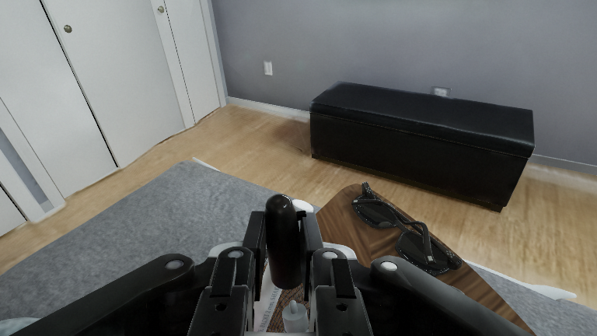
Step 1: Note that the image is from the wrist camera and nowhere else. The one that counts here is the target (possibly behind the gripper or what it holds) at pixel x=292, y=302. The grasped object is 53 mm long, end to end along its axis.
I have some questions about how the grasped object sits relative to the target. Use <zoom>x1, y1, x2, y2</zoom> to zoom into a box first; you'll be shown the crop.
<zoom>230, 220, 330, 320</zoom>
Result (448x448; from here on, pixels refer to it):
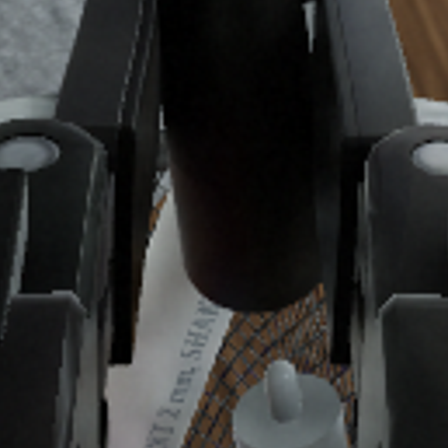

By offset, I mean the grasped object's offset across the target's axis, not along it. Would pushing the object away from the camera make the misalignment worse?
Yes

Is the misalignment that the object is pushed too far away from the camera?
Yes

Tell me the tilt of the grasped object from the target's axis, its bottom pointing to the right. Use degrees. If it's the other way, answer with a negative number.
-1.4

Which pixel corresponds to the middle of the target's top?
(279, 369)

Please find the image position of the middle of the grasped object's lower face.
(259, 245)

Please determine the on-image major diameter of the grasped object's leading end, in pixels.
155 px

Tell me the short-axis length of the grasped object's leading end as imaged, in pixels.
130 px

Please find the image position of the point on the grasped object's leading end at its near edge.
(270, 313)

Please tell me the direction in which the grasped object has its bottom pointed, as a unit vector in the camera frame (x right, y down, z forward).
[0.06, 0.83, 0.55]

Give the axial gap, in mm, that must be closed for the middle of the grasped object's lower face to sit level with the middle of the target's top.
22.2 mm

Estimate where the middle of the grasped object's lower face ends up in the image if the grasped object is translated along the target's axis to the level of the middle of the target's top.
(277, 354)

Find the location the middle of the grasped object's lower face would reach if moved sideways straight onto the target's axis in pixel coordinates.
(261, 260)

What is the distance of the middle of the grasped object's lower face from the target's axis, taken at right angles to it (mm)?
2.1 mm
